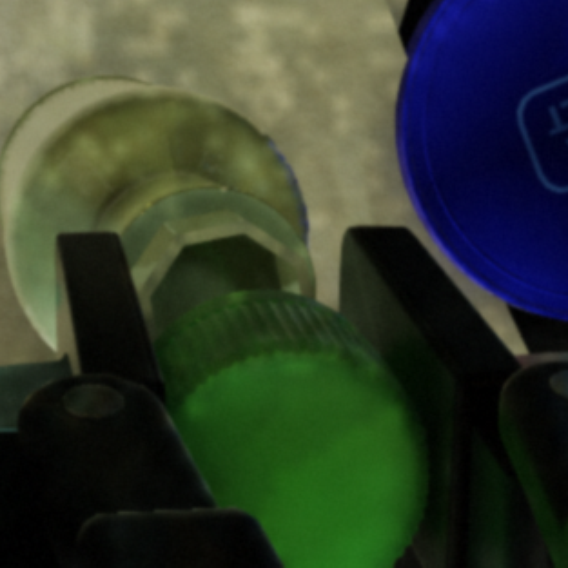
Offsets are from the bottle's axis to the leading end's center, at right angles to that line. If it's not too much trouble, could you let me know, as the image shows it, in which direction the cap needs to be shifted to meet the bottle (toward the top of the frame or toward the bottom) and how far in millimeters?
Toward the top of the frame, 6.1 mm

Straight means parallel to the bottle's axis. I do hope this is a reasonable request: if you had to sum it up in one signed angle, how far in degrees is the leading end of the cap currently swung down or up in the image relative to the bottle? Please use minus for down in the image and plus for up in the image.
+9°

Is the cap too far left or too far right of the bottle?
left
